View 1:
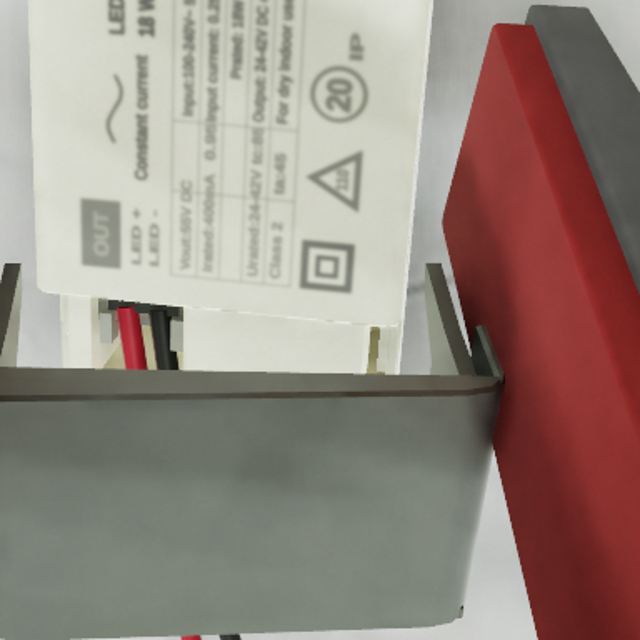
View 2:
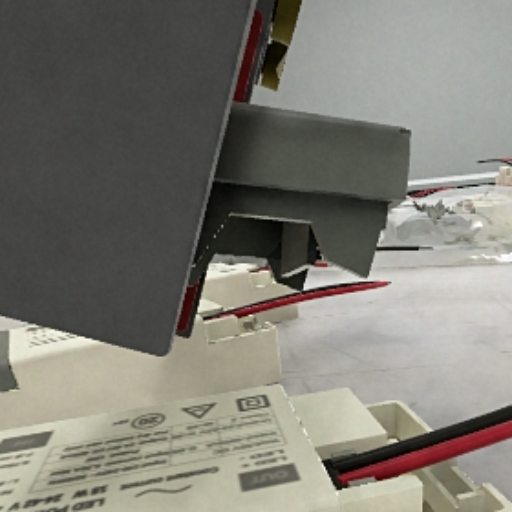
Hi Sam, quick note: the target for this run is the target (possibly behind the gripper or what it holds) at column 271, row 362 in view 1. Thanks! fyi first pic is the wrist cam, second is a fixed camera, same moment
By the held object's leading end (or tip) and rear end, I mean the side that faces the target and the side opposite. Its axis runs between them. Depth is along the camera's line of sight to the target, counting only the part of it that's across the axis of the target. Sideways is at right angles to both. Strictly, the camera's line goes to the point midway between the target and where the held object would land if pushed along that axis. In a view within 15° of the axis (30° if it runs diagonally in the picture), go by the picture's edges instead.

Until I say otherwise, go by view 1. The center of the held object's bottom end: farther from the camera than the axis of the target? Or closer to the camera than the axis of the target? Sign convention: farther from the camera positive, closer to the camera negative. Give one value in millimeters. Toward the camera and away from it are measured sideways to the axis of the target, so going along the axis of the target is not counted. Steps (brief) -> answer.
View 1: leading end at (225, 368), target at (271, 362)
View 2: leading end at (255, 286), target at (330, 413)
Let g be the gap along the axis, d the offset away from view 1's camera, and s the offset to the right in view 1
s ≈ -4.0 mm
In view 1 it looks 2.0 mm out along the axis: 0.46 g + 0.89 d + 0.03 s = 2.0
In view 2 it looks 19.2 mm out along the axis: 0.9 g - 0.03 d + 0.44 s = 19.2
Solving: g = 23.0 mm, d = -9.5 mm
=> -9.5

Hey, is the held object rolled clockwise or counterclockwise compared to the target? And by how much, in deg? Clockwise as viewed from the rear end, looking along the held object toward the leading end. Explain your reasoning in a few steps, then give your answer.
Across its leading end, its midline runs from (16, 370) to (426, 366)
Matched to the target, that would run from (16, 373) to (426, 363)
So it's rolled about 1° clockwise
=> clockwise, 1°

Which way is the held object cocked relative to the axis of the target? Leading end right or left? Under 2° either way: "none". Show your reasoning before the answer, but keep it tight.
Leading end at (225, 368)
10 mm back along its center line: (228, 446)
If it were straight, that would be at (199, 424)
The difference has a component of 34.7 px right
At about 12.68 px/mm, that's 34.7 / 12.68 = 2.7 mm
Its rear end leans asin(2.7 / 10) = 16° that way, so its leading end points left
=> left

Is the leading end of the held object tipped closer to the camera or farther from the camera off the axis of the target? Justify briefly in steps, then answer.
Leading end at (225, 368)
10 mm back along its center line: (228, 446)
If it were straight, that would be at (199, 424)
The difference has a component of 13.2 px farther from the camera
At about 10.98 px/mm, that's 13.2 / 10.98 = 1.2 mm
Its rear end leans asin(1.2 / 10) = 7° that way, so its leading end points closer to the camera
=> closer

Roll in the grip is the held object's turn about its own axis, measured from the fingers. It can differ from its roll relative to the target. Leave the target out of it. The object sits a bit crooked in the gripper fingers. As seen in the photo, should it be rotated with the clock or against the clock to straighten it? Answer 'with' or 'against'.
with

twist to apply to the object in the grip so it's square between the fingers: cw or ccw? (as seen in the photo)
cw
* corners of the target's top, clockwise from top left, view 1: (182, 299), (366, 316), (359, 423), (182, 405)
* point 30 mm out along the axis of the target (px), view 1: (214, 515)
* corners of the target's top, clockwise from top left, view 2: (282, 397), (347, 385), (389, 431), (309, 447)
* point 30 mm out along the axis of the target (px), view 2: (318, 228)
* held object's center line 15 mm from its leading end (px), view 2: (260, 177)
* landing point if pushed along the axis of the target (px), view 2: (273, 425)
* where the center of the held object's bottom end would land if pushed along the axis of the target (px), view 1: (268, 274)
